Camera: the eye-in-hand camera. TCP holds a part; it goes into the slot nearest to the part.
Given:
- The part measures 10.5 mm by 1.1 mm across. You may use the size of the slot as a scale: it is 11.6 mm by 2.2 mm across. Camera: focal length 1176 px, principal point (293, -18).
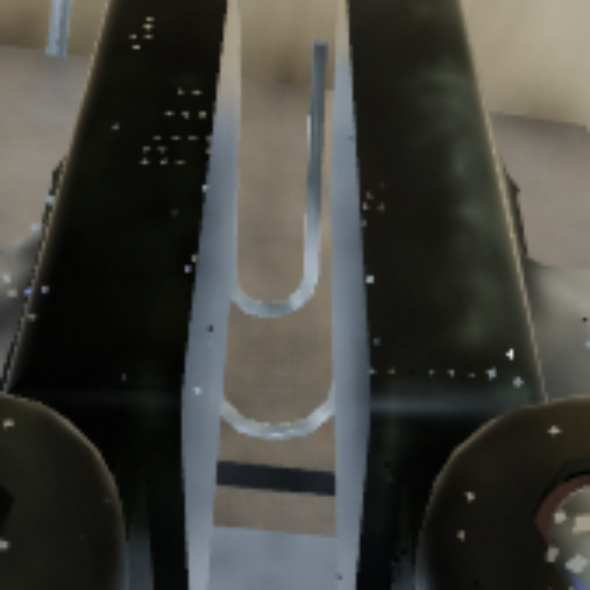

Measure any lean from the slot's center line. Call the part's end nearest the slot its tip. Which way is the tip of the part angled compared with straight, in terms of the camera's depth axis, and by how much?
Toward the camera, 12°
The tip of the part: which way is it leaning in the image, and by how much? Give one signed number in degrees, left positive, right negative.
-11°
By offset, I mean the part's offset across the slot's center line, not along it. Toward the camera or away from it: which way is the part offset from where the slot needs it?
Toward
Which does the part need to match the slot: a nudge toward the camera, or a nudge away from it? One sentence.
It needs a nudge away from the camera.
